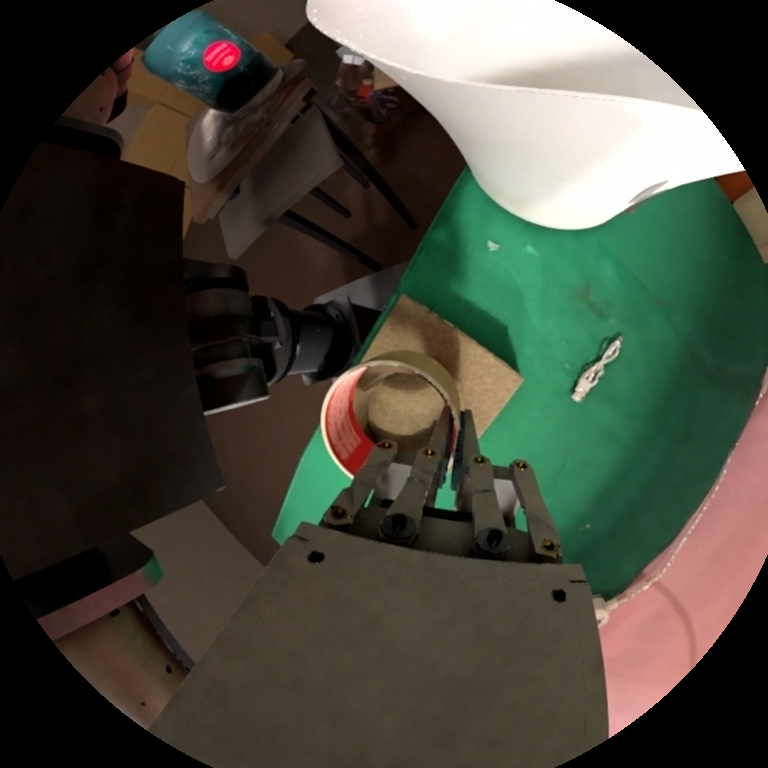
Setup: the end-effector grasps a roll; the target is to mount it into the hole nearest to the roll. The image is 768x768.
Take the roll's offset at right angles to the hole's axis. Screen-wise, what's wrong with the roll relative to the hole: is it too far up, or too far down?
It's too far up on the screen.

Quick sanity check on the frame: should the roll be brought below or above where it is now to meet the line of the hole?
Below

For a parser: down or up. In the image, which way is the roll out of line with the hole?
up

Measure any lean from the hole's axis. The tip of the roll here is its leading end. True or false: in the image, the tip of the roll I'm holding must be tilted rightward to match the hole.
True

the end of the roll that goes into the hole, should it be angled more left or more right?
right

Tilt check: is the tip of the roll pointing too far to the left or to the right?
left

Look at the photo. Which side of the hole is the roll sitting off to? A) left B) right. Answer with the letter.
B

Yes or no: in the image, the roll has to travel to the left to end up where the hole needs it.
Yes

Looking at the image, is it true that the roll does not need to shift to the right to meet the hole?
Yes

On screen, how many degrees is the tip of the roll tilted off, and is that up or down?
6°, up

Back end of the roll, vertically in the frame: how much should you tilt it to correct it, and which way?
6°, up
